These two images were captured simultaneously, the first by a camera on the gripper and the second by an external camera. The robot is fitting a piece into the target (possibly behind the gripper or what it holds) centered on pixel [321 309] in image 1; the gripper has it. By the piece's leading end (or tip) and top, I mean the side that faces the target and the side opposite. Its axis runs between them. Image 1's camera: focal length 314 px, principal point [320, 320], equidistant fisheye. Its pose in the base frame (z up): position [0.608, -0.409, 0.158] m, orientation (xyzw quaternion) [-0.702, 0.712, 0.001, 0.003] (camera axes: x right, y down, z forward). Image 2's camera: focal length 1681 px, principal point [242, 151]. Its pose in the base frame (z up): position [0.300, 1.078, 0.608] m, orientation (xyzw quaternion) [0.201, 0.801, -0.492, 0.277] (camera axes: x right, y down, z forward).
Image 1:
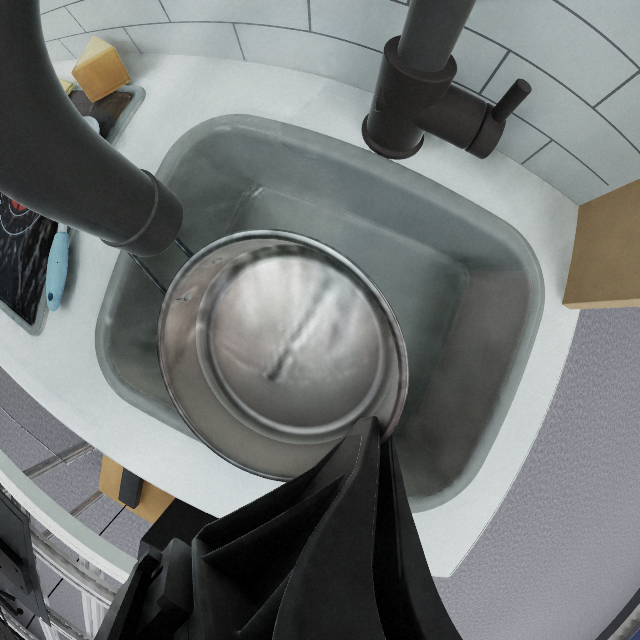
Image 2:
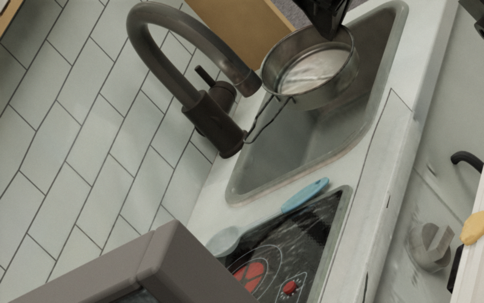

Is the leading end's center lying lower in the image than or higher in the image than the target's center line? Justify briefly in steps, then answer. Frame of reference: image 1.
Leading end at [289, 349], target at [321, 309]
Gap along the axis ≈ 18.6 mm
Pushed straight in, it lands at [293, 345]
Its miss has a component of 36.0 px toward the bottom of the picture
Scale that way ≈ 2.06 px/mm
Offset = 36.0 / 2.06 = 17.5 mm
Answer: lower

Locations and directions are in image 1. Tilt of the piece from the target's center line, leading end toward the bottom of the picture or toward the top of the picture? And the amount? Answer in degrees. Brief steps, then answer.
Leading end at [289, 349]
30 mm back along its center line: [261, 375]
If it were straight, that would be at [280, 357]
The difference has a component of 19.3 px toward the bottom of the picture
At about 2.91 px/mm, that's 19.3 / 2.91 = 6.6 mm
Its top leans asin(6.6 / 30) = 13° that way, so its leading end points toward the top of the picture
Answer: up, 13°

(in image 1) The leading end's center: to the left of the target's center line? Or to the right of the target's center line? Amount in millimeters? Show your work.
Leading end at [289, 349], target at [321, 309]
Gap along the axis ≈ 18.6 mm
Pushed straight in, it lands at [293, 345]
Its miss has a component of 27.6 px left
Scale that way ≈ 2.05 px/mm
Offset = 27.6 / 2.05 = 13.5 mm
Answer: left, 13.5 mm
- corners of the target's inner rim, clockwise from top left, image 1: [201, 116], [546, 257], [443, 511], [95, 366]
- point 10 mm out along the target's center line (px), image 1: [321, 309]
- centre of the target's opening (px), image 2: [315, 97]
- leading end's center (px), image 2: [318, 79]
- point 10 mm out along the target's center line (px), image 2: [308, 90]
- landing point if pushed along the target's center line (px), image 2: [330, 92]
